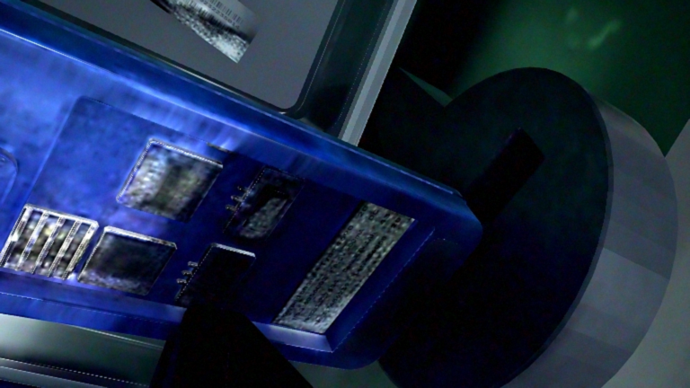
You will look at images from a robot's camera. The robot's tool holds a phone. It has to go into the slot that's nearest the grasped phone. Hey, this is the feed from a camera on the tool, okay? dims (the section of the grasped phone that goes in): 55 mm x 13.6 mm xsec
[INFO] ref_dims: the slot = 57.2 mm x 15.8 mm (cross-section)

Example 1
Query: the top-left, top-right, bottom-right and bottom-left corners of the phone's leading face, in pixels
(463, 203), (489, 237), (375, 367), (358, 330)
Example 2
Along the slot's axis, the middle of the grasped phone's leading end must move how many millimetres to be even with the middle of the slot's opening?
3 mm
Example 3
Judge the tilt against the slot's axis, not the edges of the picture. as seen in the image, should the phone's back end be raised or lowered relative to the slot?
it should be raised.
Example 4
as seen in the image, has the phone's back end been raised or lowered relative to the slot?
it's been lowered.
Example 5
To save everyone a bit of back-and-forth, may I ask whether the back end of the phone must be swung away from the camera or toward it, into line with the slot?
Away
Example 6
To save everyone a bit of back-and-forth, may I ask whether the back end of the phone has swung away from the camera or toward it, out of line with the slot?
Toward
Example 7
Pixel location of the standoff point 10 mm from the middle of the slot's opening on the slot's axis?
(431, 212)
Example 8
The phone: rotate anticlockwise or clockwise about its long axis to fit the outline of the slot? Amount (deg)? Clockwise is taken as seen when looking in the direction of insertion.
1° clockwise
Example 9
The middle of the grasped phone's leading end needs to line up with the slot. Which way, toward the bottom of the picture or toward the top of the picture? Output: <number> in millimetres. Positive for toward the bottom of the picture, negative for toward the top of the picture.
-19
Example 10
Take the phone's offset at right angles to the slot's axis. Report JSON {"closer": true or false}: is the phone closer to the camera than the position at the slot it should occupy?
{"closer": false}
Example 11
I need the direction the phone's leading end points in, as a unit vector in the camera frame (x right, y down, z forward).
[0.76, 0.28, 0.58]
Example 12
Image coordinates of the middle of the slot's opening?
(461, 225)
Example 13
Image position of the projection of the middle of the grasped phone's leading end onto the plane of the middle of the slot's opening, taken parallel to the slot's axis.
(428, 291)
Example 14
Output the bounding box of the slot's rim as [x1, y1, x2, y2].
[392, 124, 546, 321]
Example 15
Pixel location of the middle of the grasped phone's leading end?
(418, 287)
